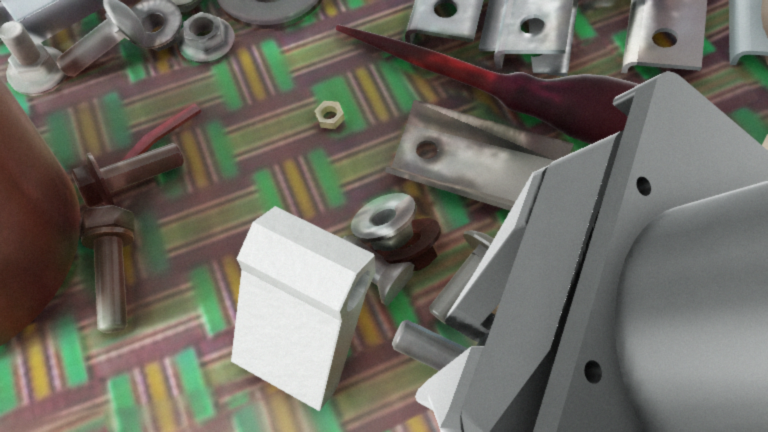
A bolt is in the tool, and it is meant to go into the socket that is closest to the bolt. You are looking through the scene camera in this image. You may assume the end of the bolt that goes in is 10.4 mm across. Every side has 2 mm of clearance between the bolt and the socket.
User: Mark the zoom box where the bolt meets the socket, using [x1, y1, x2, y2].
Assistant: [310, 230, 470, 390]
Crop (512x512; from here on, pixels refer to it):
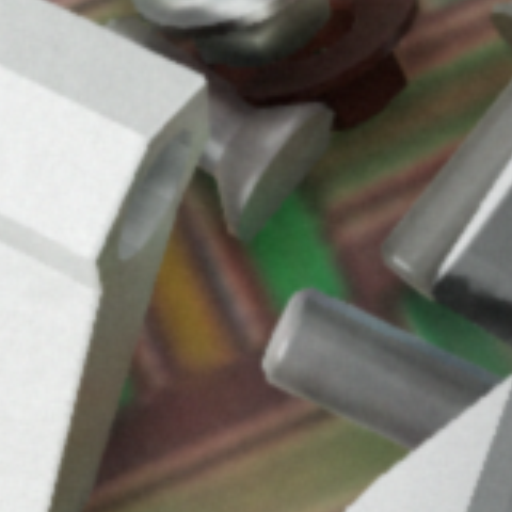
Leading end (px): (279, 329)
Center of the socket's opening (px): (155, 195)
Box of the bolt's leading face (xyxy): [257, 281, 301, 377]
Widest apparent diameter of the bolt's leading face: 104 px
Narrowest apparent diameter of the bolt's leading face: 10 px
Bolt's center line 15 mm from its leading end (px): (416, 394)
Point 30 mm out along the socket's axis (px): (428, 332)
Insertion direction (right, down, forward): [-0.88, -0.41, 0.25]
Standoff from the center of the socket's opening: 16 mm
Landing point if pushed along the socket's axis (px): (138, 256)

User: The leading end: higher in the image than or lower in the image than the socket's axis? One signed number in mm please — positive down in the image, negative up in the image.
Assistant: 6

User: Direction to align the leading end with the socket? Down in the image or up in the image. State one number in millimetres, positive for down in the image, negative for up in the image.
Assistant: -6

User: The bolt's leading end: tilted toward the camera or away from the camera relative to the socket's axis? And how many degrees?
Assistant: Toward, 14.7°

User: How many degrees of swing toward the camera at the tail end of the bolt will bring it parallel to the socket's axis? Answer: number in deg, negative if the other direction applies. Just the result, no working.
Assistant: 14.7

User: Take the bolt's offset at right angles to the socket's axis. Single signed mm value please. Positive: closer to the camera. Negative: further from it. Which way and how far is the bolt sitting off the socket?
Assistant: -5
